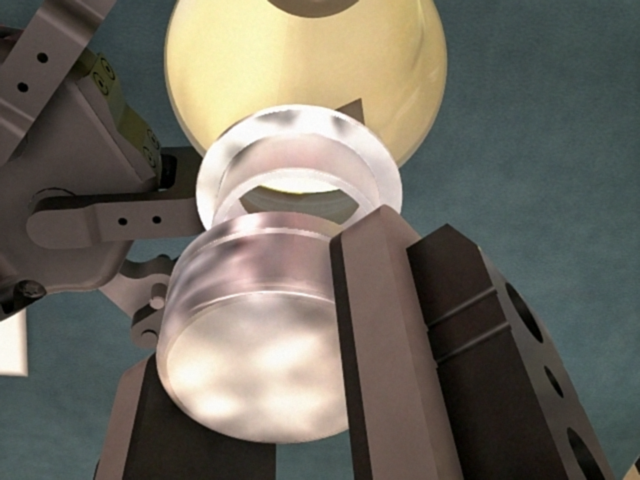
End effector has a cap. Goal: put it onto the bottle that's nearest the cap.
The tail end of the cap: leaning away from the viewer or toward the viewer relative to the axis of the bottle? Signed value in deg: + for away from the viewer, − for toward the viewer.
+1.4
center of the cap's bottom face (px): (281, 300)
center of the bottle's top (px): (297, 244)
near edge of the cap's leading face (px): (284, 210)
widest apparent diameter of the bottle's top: 176 px
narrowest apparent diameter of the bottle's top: 140 px
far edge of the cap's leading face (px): (278, 373)
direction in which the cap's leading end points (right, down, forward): [-0.01, -0.61, 0.79]
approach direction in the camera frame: [-0.01, -0.59, 0.80]
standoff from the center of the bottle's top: 11.8 mm
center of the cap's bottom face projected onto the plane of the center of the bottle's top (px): (284, 244)
